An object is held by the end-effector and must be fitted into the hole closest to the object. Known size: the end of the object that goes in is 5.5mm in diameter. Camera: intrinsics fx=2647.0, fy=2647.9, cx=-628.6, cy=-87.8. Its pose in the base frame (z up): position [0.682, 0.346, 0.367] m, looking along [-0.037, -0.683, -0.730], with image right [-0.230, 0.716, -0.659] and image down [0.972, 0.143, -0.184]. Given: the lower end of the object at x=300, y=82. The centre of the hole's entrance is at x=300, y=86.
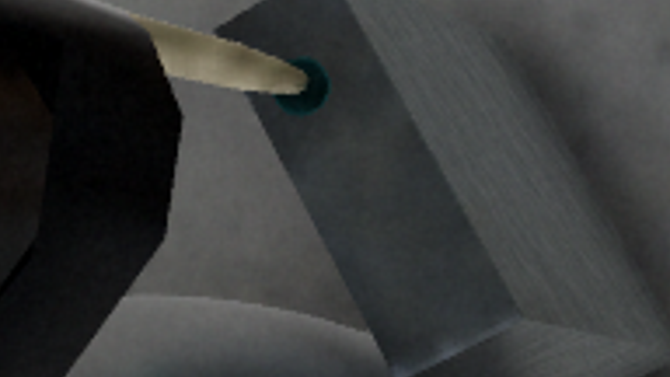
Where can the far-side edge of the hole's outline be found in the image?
x=276, y=78
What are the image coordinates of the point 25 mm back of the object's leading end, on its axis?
x=190, y=54
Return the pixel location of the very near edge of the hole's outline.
x=326, y=95
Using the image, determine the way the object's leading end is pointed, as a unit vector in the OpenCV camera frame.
[0.73, 0.16, 0.67]
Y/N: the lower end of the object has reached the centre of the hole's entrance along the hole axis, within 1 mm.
Yes
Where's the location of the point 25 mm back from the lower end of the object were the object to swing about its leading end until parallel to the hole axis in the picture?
x=210, y=51
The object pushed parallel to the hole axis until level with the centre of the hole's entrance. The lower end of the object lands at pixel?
x=303, y=82
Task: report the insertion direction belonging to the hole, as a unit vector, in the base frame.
[0.00, 0.00, -1.00]
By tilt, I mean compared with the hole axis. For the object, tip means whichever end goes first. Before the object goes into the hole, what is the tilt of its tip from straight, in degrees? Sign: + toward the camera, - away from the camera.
+5°
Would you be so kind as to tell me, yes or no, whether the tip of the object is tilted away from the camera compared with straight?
No
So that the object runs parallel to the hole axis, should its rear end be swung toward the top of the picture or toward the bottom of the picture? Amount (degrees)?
Up, 2°
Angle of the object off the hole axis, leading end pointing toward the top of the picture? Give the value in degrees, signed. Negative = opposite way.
2
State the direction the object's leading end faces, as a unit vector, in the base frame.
[-0.03, 0.09, -1.00]
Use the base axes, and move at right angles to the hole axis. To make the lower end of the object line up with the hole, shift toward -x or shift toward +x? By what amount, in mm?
0 mm
